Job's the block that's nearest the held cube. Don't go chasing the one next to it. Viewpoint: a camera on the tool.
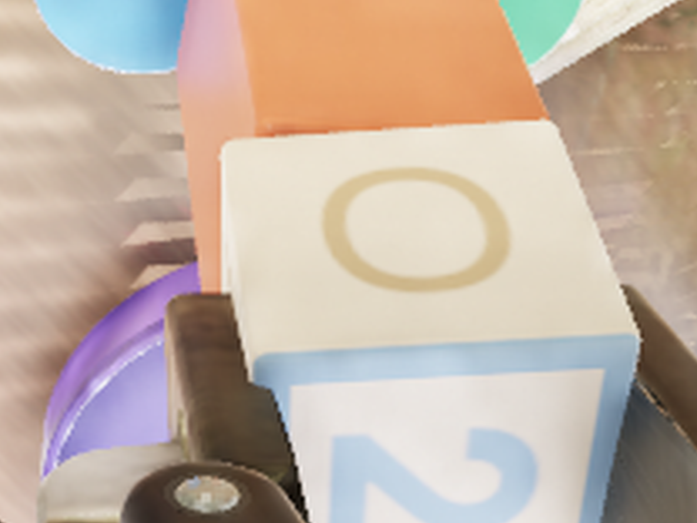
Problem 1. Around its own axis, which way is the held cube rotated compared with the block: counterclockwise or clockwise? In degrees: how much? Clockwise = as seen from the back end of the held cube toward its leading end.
11 degrees counterclockwise
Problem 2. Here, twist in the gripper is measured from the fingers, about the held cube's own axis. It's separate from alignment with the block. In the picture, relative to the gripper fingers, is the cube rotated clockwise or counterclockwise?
It's rotated counterclockwise.
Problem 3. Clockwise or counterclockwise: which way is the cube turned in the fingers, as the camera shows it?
counterclockwise
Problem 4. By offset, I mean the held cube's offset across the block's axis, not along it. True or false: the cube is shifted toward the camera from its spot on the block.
True
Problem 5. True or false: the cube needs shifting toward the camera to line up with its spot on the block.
False
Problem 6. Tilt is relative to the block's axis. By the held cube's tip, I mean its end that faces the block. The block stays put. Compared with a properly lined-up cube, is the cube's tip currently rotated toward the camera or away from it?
The tip is rotated 3° toward the camera.
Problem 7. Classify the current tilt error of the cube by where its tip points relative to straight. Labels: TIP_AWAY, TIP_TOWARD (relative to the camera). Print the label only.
TIP_TOWARD
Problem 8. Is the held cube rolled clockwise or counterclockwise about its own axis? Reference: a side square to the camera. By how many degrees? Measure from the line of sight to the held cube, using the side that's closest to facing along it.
13 degrees clockwise
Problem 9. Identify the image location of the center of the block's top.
[379, 260]
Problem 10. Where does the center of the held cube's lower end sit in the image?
[379, 252]
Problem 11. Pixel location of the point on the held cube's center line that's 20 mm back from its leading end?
[414, 395]
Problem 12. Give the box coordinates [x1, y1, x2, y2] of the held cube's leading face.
[219, 112, 556, 375]
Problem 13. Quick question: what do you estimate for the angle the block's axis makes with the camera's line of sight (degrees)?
38
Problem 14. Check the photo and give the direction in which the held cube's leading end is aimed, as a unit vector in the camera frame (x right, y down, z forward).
[0.02, -0.62, 0.78]
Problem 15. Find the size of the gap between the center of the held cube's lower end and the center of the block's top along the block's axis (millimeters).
2
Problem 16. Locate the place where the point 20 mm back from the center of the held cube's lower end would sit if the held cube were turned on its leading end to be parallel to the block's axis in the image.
[412, 386]
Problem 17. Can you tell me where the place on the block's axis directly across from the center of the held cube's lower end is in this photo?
[383, 275]
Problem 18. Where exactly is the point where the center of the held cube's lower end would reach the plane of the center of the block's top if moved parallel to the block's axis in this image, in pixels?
[375, 237]
